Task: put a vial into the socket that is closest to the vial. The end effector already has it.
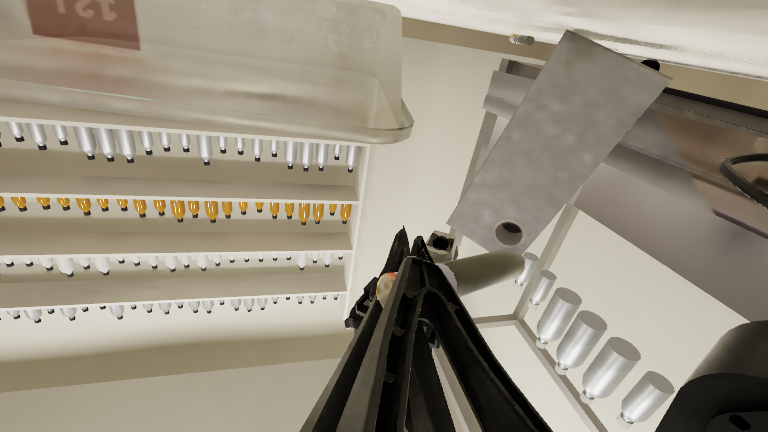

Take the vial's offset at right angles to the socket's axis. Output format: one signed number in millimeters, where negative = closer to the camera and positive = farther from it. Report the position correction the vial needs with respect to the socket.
4.1
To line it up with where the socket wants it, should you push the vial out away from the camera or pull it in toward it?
Push out
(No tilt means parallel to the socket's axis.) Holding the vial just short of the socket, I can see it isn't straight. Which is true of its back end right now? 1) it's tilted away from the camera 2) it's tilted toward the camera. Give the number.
2
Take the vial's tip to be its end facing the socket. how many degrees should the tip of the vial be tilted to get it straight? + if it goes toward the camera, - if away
+12°
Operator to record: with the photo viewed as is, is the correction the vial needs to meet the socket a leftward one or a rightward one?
Leftward
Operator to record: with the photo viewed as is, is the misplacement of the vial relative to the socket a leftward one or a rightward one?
Rightward
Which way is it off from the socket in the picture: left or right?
Right
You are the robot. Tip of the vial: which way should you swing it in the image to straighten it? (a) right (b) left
b
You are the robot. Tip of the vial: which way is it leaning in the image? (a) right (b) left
a
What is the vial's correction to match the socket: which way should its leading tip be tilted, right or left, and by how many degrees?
Left, 22 degrees
